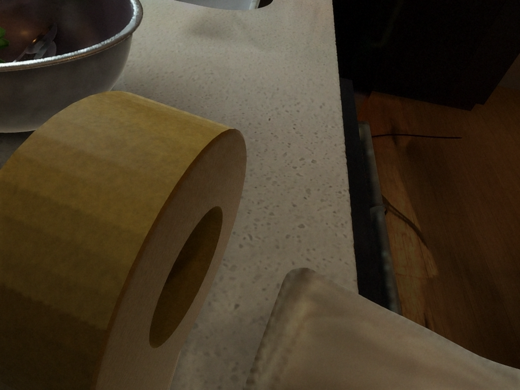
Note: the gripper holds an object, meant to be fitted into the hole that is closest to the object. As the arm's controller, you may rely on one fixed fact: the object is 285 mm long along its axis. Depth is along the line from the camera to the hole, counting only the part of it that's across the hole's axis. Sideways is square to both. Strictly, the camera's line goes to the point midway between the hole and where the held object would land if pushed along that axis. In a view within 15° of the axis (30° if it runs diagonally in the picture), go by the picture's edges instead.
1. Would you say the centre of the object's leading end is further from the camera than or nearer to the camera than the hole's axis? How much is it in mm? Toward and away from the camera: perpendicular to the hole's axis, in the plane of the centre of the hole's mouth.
nearer, 19.2 mm

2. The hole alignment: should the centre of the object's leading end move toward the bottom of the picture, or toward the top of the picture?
up

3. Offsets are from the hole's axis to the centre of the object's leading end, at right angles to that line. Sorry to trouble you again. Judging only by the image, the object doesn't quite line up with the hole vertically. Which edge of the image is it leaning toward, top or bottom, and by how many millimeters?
Bottom, 10.2 mm

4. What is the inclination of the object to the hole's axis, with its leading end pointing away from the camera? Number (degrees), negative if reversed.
0.2

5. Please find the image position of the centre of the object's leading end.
(259, 342)

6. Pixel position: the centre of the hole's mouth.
(191, 273)

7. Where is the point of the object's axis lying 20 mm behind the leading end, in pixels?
(334, 373)

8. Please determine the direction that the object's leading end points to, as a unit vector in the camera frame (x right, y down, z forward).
[-0.93, -0.34, 0.13]

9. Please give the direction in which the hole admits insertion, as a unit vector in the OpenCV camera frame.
[-0.93, -0.34, 0.12]

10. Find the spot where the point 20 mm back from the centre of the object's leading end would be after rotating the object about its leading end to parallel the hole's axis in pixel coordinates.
(334, 373)

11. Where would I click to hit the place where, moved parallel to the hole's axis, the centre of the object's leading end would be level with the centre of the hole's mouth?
(162, 300)
